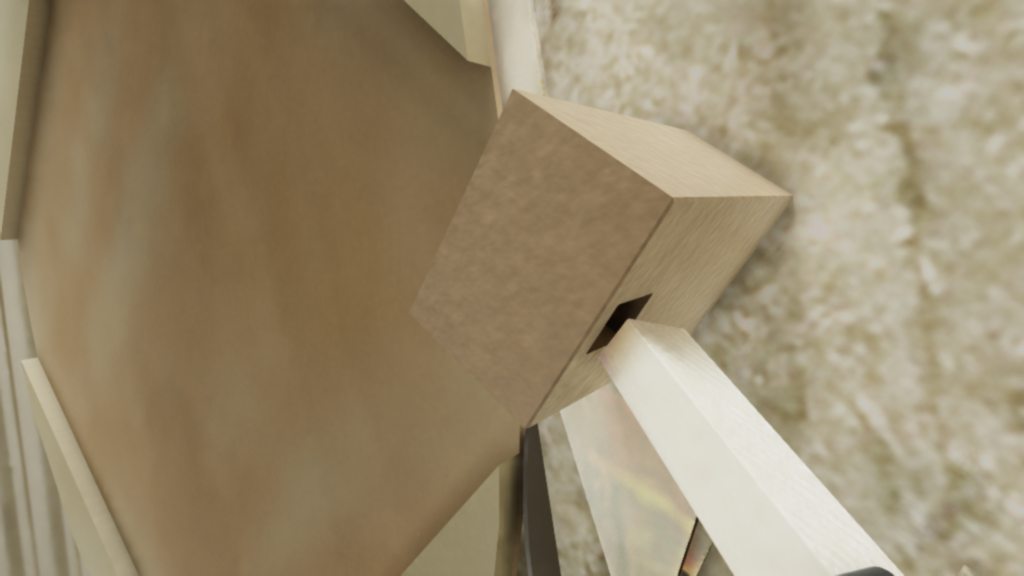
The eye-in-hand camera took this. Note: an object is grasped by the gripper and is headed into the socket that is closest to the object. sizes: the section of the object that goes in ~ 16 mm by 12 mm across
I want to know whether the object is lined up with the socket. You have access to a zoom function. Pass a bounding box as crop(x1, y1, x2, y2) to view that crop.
crop(520, 216, 880, 576)
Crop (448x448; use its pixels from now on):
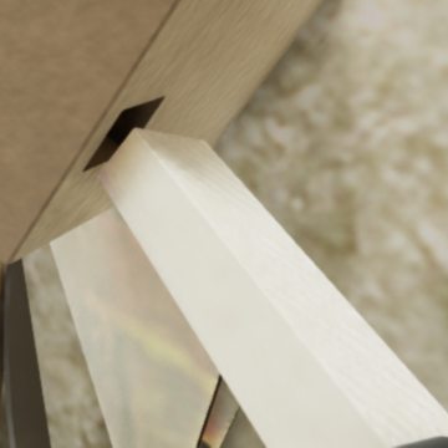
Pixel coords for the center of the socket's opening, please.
(125, 132)
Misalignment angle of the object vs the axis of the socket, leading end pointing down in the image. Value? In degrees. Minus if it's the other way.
-12
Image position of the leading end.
(149, 156)
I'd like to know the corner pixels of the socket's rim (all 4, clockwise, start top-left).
(122, 110), (166, 95), (127, 152), (81, 172)
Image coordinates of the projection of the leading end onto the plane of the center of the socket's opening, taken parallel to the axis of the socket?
(123, 134)
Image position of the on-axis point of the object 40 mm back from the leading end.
(309, 374)
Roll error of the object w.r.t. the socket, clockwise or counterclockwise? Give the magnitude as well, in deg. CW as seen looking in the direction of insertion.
0°
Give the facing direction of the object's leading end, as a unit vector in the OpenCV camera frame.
[-0.33, -0.60, 0.72]
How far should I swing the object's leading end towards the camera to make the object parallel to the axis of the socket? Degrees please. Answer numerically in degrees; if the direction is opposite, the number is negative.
25
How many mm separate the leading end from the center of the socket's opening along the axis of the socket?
5.5 mm
